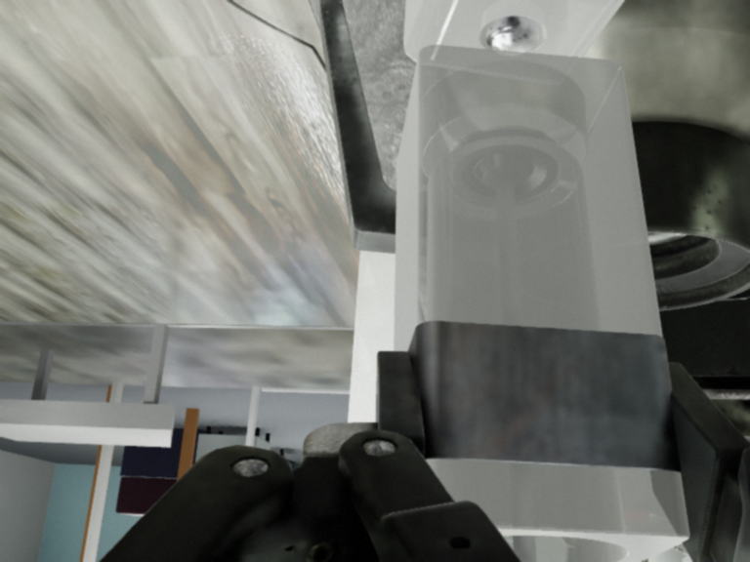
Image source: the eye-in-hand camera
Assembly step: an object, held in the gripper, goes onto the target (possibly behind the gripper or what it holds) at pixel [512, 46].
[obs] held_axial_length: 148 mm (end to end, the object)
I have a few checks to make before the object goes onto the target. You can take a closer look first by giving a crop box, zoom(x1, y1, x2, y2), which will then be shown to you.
zoom(340, 0, 690, 350)
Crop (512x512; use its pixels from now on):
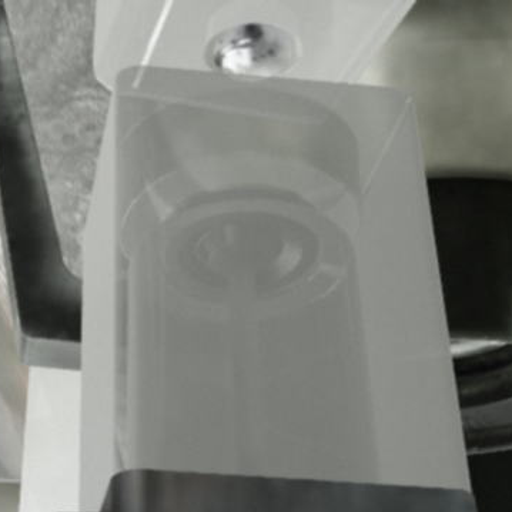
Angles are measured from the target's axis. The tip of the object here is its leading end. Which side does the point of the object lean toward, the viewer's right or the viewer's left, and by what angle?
The viewer's left, 3°
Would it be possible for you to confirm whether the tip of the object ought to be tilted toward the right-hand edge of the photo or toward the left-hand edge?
It ought to be tilted toward the right-hand edge.
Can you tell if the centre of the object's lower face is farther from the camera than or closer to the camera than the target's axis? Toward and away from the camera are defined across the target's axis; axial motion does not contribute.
Farther
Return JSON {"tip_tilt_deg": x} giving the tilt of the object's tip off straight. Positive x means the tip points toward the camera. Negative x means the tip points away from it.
{"tip_tilt_deg": -9}
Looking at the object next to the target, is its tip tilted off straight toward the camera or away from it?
Its tip is tilted off away from the camera.
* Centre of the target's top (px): x=251, y=68
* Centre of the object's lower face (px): x=235, y=170
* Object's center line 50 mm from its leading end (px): x=249, y=434
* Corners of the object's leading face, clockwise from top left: x=117, y=59, x=420, y=86, x=329, y=260, x=81, y=241
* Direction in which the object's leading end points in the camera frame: [0.03, -0.88, 0.47]
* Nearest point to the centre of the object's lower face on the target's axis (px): x=251, y=149
